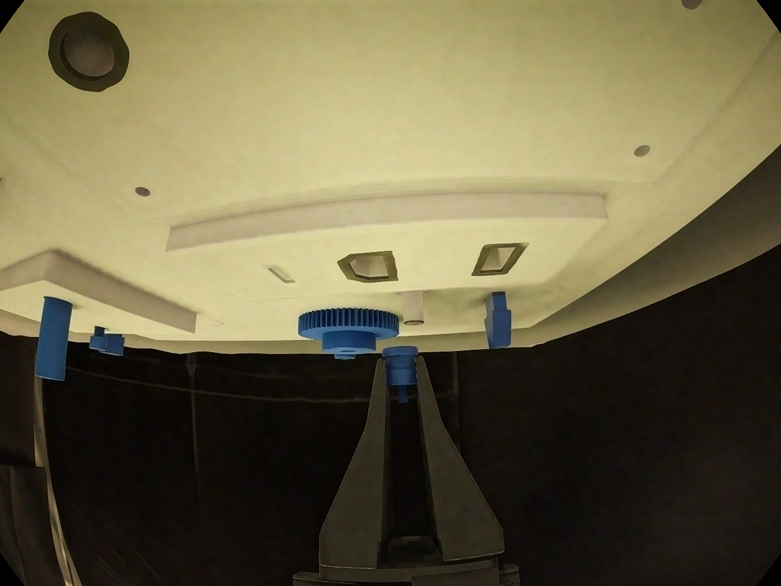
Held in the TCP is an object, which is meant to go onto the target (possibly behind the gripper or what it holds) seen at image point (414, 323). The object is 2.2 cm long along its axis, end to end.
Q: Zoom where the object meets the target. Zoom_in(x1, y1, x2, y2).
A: zoom_in(340, 290, 480, 430)
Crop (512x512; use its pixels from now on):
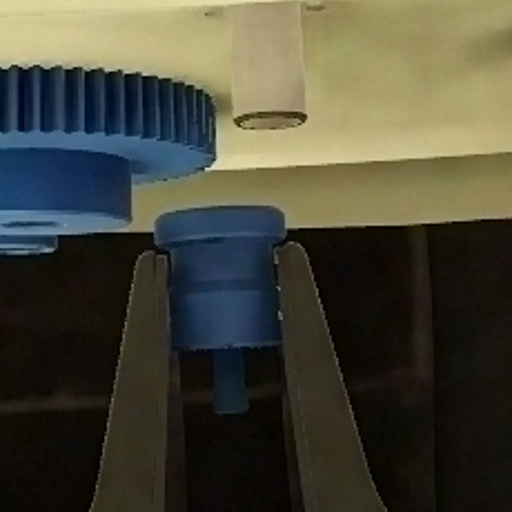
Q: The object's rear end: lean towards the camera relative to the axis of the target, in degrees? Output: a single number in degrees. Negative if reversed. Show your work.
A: If it were straight, the object would be seen about 83° from end-on
It's seen about 83° from end-on
Its rear end leans 83 - 83 = 0°
So: 0
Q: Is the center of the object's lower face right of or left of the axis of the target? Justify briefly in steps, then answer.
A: Leading end at (219, 213), target at (270, 123)
Gap along the axis ≈ 9.7 mm
Pushed straight on, it lands at (215, 129)
Its miss has a component of 55.2 px left
Scale that way ≈ 8.8 px/mm
Offset = 55.2 / 8.8 = 6.3 mm
So: left
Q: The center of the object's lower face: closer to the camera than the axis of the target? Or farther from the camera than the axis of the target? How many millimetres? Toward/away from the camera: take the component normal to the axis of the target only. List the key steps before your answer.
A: Leading end at (219, 213), target at (270, 123)
Gap along the axis ≈ 9.7 mm
Pushed straight on, it lands at (215, 129)
Its miss has a component of 3.2 px farther from the camera
Scale that way ≈ 1.66 px/mm
Offset = 3.2 / 1.66 = 1.9 mm
So: 1.9 mm farther
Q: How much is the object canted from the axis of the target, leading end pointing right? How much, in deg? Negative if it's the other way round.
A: -1
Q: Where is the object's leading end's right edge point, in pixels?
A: (284, 209)
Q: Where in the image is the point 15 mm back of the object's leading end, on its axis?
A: (227, 346)
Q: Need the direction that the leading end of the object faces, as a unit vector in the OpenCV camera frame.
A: [-0.05, -0.95, 0.30]
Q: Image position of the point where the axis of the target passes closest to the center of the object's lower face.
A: (274, 209)
